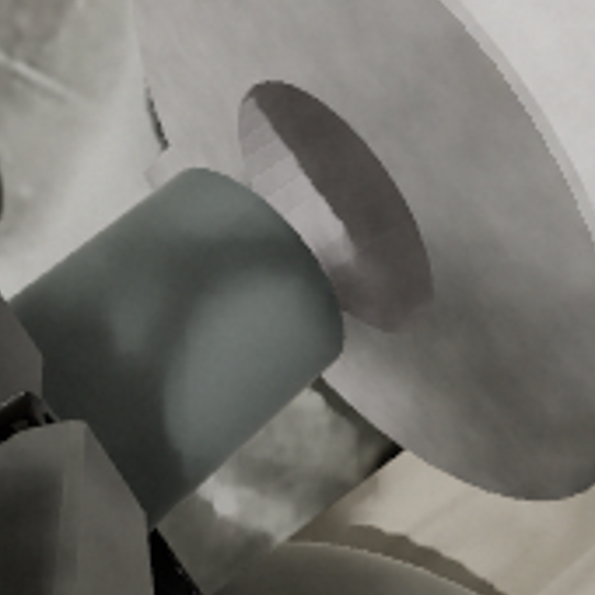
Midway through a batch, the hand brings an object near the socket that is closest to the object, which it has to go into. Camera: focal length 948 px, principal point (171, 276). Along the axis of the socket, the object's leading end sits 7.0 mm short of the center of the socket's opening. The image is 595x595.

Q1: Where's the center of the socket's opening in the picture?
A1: (327, 212)

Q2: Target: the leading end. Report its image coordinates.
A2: (252, 269)

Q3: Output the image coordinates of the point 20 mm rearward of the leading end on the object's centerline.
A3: (142, 360)

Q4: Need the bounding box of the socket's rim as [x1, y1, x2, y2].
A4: [238, 81, 433, 334]

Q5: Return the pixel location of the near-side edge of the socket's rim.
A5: (387, 171)

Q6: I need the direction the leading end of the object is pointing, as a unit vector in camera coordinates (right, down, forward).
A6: [0.73, -0.58, 0.37]

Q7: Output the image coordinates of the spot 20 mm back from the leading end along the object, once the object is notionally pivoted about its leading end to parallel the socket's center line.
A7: (130, 350)

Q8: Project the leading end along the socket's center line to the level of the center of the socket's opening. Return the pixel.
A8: (293, 242)

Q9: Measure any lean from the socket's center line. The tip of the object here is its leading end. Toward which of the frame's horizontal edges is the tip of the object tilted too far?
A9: Toward the top edge

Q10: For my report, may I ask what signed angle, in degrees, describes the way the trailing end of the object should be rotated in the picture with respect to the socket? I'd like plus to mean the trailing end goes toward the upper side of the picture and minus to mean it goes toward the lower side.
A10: +5.3°

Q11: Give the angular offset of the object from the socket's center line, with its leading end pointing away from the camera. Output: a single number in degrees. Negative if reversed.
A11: +6.5

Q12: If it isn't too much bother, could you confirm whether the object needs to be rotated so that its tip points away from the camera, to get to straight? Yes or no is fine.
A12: No

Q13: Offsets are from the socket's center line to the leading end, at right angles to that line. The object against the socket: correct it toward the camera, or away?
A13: toward the camera
